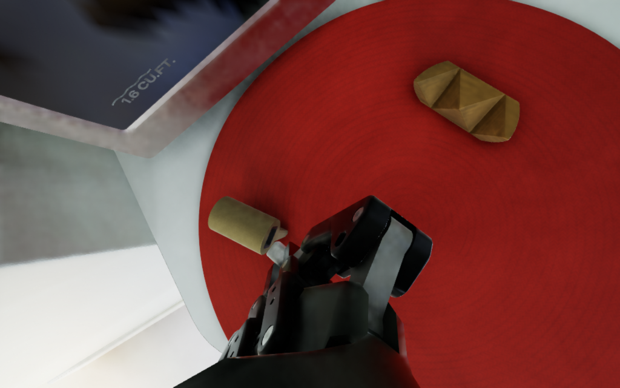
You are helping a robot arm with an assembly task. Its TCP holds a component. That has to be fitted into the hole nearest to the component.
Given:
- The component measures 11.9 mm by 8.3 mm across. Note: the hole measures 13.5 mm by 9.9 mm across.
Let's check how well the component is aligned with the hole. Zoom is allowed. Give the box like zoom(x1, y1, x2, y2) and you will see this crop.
zoom(230, 180, 330, 280)
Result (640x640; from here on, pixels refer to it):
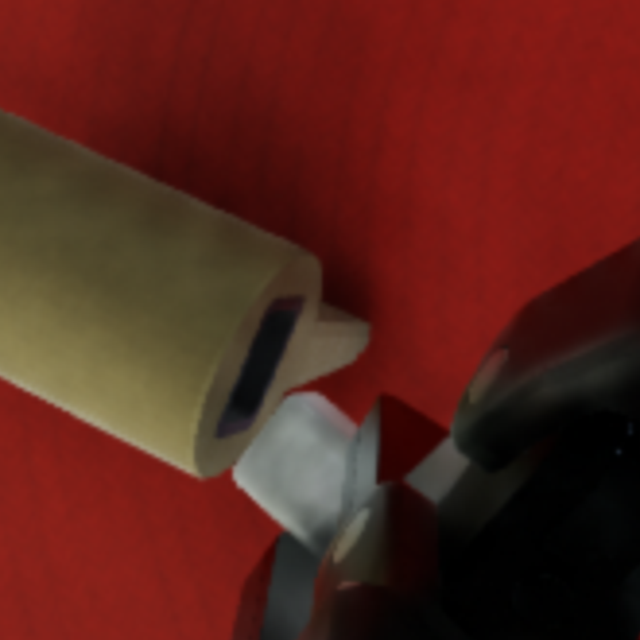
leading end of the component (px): (271, 430)
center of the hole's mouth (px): (261, 365)
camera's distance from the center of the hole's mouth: 19.4 cm
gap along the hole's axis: 4.6 mm
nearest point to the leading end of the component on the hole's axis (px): (296, 383)
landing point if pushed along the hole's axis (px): (235, 412)
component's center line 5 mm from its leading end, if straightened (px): (310, 450)
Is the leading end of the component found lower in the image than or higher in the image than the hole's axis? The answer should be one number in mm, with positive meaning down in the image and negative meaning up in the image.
5.8
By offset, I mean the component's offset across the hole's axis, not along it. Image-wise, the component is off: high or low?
Low
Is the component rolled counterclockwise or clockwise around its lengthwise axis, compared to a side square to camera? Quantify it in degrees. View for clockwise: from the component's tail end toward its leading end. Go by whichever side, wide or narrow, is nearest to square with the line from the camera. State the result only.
17° counterclockwise
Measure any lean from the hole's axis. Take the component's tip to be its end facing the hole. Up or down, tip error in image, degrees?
Up 14°
